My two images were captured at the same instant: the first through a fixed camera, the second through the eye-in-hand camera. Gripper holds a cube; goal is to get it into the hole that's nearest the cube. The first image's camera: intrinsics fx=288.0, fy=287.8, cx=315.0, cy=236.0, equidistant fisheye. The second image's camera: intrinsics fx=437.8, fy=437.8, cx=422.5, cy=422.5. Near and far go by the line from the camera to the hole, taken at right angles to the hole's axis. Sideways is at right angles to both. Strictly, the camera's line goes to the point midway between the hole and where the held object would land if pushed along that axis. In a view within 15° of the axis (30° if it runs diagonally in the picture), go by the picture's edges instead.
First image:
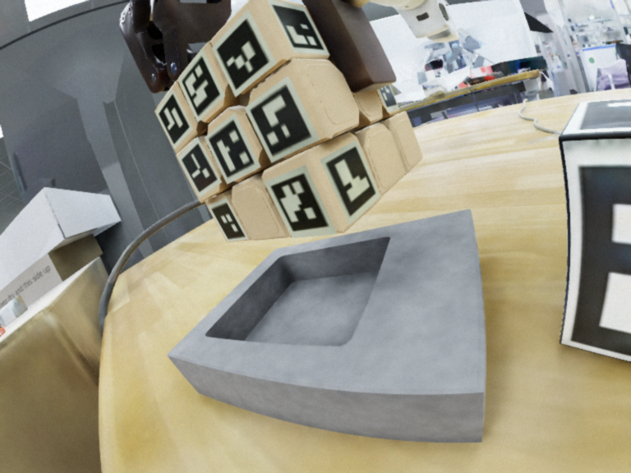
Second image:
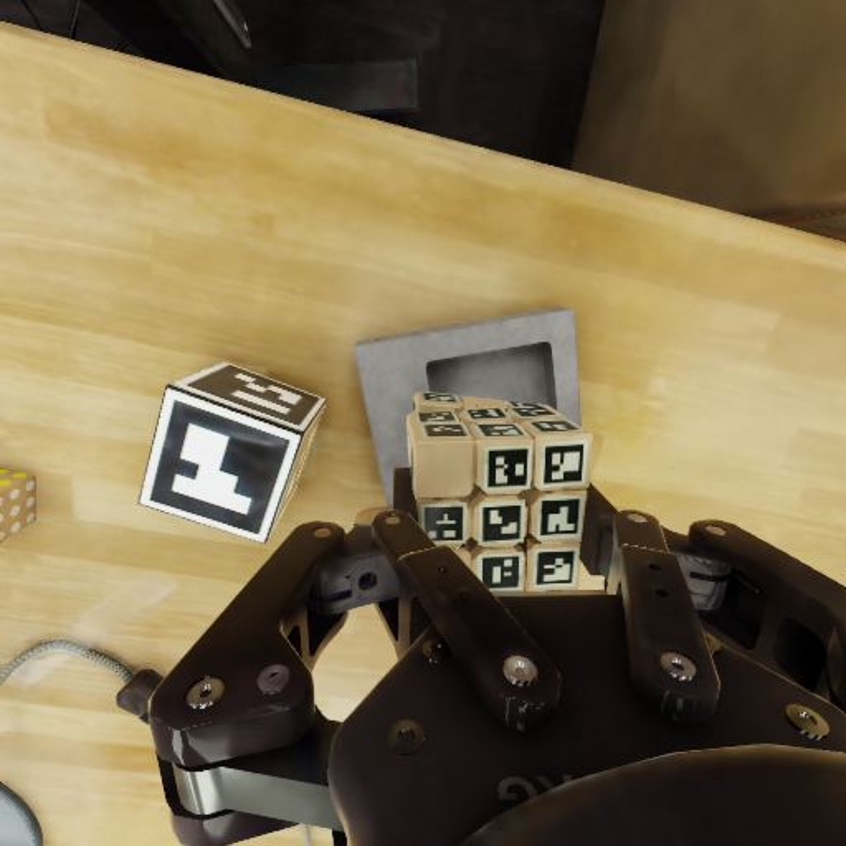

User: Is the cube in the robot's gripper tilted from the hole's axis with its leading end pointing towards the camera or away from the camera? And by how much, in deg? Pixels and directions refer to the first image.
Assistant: 0°
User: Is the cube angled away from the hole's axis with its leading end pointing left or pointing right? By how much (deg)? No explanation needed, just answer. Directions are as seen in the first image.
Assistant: 1° right
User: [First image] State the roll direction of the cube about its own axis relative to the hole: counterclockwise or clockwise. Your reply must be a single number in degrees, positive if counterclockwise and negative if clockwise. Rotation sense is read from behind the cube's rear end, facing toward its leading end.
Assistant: -15
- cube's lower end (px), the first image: [326, 200]
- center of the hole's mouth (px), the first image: [301, 285]
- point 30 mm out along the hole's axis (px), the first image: [266, 212]
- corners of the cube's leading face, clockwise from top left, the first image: [224, 245], [318, 184], [429, 158], [345, 237]
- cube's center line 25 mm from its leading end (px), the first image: [297, 132]
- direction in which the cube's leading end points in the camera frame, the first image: [0.39, 0.87, 0.31]
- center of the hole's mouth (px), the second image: [495, 411]
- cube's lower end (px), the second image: [472, 458]
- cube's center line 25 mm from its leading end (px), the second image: [481, 482]
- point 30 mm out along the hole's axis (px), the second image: [509, 431]
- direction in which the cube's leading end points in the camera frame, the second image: [-0.04, -0.29, 0.96]
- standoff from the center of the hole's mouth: 2.57 cm
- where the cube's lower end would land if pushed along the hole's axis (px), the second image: [464, 439]
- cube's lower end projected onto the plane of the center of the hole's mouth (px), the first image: [352, 263]
